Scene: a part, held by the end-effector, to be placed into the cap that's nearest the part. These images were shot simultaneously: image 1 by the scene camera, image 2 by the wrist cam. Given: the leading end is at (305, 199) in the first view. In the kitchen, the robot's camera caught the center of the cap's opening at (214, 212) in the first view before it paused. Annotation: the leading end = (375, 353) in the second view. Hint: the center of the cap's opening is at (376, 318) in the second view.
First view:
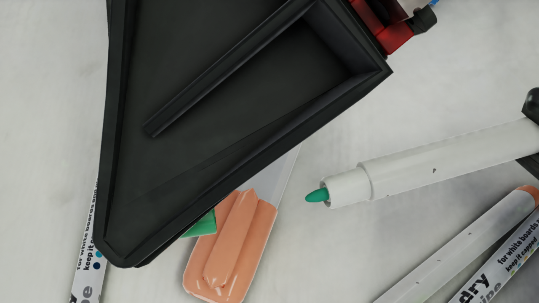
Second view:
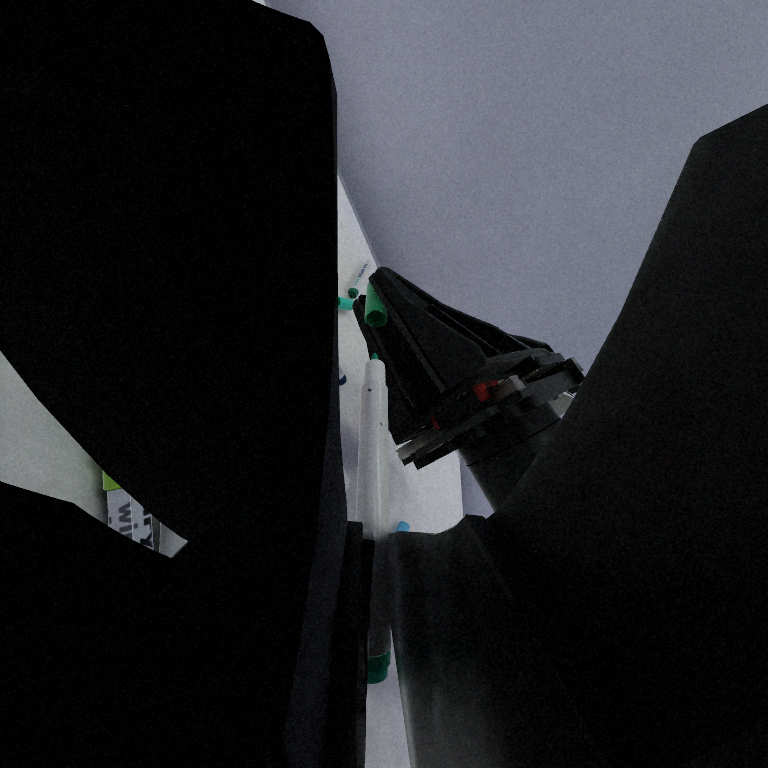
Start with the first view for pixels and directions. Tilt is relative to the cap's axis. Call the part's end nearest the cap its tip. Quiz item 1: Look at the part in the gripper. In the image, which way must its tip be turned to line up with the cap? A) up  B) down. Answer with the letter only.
A
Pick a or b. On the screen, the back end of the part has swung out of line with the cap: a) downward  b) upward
b
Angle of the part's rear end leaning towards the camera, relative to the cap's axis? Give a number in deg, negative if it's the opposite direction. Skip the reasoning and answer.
-7
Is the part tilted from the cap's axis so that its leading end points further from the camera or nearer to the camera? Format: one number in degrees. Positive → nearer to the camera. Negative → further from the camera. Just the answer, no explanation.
+7
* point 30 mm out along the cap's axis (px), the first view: (320, 197)
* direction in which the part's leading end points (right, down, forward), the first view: [-0.95, 0.24, -0.22]
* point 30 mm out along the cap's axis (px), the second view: (374, 359)
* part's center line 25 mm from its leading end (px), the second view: (374, 400)
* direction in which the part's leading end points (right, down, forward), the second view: [0.00, -0.87, 0.49]
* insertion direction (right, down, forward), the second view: [0.00, -0.77, 0.63]
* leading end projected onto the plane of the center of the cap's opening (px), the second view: (375, 319)
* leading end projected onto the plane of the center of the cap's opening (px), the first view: (214, 212)
